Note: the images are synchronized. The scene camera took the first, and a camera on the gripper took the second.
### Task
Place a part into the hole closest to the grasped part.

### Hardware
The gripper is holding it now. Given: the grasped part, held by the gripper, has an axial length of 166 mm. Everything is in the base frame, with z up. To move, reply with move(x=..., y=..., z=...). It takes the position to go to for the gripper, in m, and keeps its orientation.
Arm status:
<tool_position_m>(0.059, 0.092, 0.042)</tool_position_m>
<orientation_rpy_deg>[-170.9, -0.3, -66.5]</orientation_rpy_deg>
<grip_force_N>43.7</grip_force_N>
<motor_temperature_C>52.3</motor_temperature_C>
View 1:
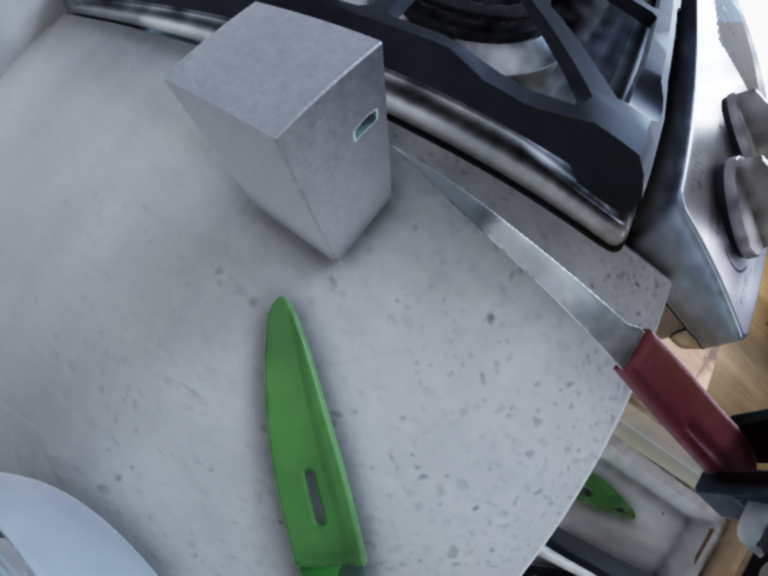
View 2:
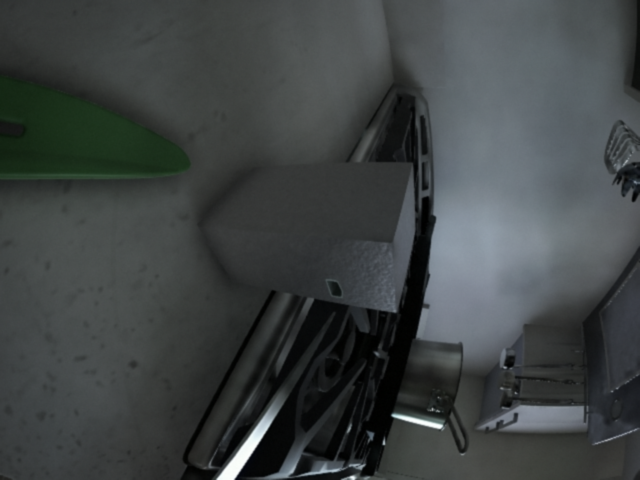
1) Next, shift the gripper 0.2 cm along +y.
move(x=0.059, y=0.094, z=0.042)
